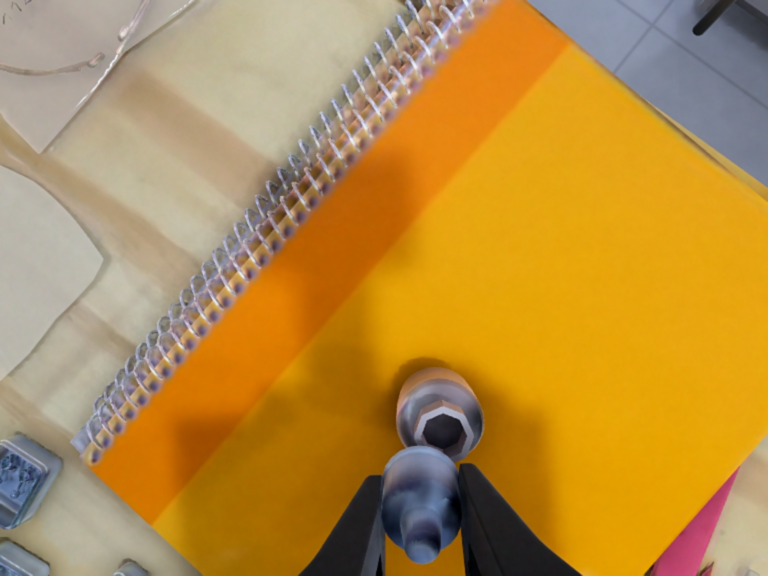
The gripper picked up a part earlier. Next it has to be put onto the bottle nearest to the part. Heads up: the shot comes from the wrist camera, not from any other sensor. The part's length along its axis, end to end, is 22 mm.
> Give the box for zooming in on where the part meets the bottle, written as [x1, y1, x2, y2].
[320, 340, 550, 570]
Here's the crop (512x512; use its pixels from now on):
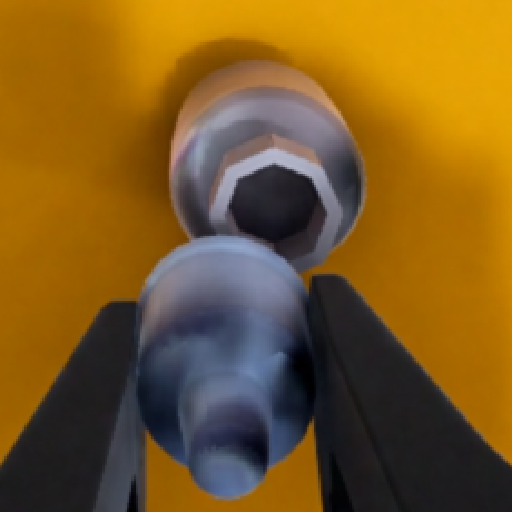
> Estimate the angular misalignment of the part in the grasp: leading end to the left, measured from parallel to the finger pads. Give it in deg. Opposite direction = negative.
-1
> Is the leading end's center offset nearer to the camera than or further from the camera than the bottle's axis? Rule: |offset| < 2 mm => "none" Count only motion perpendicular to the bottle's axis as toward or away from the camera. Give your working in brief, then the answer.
Leading end at [226, 316], bottle at [276, 214]
Gap along the axis ≈ 1.7 mm
Pushed straight on, it lands at [226, 311]
Its miss has a component of 92.1 px further from the camera
Scale that way ≈ 10.5 px/mm
Offset = 92.1 / 10.5 = 8.8 mm
Answer: Further
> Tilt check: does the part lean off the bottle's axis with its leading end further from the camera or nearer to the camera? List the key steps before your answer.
Leading end at [226, 316]
20 mm back along its center line: [229, 454]
If it were straight, that would be at [228, 404]
The difference has a component of 51.5 px further from the camera
At about 13.16 px/mm, that's 51.5 / 13.16 = 3.9 mm
Its back end leans asin(3.9 / 20) = 11° that way, so its leading end points nearer to the camera
Answer: Nearer
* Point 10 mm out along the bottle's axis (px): [282, 242]
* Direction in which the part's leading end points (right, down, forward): [0.06, -0.16, 0.99]
